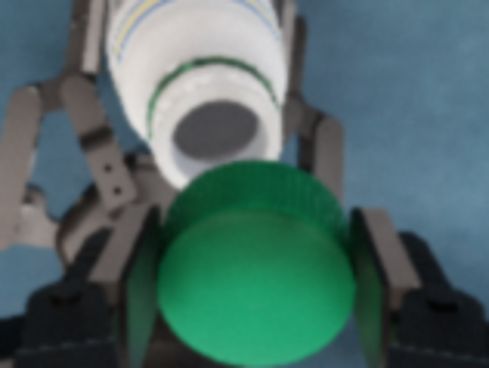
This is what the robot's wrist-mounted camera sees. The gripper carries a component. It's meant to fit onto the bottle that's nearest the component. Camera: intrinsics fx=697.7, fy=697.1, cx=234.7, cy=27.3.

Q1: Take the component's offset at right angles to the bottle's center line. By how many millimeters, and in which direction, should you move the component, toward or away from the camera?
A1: 6.8 mm toward the camera

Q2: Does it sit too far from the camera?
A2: Yes.

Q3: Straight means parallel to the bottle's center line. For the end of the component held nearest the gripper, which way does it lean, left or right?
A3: left

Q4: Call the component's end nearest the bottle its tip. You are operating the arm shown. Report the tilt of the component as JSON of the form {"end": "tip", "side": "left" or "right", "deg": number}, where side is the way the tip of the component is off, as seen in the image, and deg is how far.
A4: {"end": "tip", "side": "right", "deg": 10}

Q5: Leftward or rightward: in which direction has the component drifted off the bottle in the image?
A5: Rightward

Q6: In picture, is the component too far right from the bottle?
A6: Yes
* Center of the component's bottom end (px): x=255, y=239
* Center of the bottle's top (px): x=219, y=144
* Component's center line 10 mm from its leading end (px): x=255, y=269
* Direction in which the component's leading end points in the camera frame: [0.03, -0.35, 0.94]
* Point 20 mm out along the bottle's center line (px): x=229, y=184
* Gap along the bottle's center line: 33.7 mm
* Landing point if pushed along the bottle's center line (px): x=234, y=163
